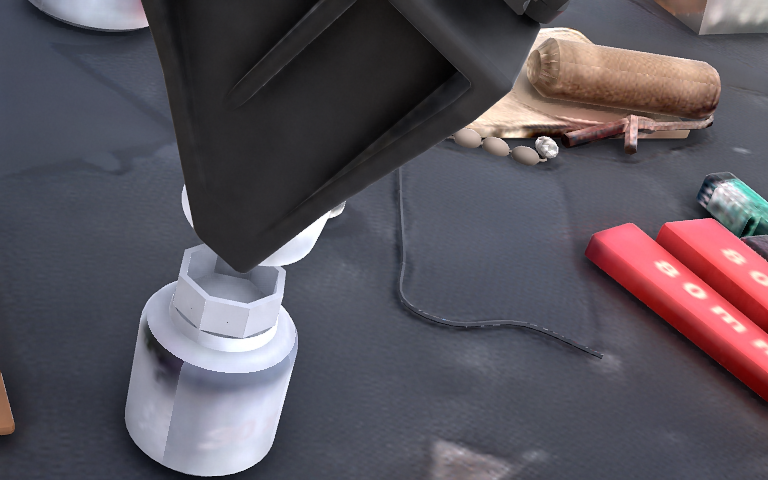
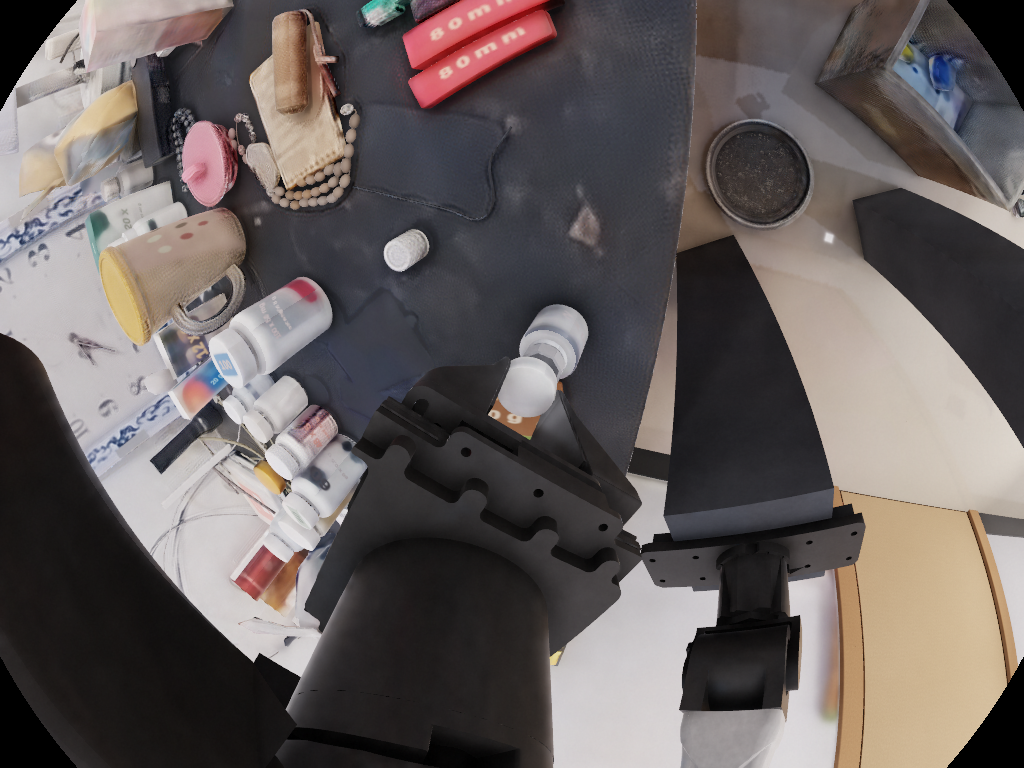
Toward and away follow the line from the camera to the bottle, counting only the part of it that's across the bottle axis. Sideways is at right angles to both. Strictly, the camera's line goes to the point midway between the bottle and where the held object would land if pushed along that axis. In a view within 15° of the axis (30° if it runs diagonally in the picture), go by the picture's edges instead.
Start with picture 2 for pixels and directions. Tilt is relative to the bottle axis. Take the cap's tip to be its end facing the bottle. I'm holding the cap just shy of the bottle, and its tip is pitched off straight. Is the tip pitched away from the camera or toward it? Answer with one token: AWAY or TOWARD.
AWAY
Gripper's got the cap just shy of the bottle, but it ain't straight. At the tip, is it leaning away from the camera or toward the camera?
Away
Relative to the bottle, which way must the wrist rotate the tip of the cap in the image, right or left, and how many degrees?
Right, 7 degrees
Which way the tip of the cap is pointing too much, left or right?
It points too much to the left.
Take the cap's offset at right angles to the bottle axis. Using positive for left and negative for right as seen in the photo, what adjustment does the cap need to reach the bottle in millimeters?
-2.2 mm
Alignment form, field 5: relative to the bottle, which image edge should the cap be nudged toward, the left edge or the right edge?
Right edge
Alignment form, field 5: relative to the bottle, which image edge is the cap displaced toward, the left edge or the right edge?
Left edge
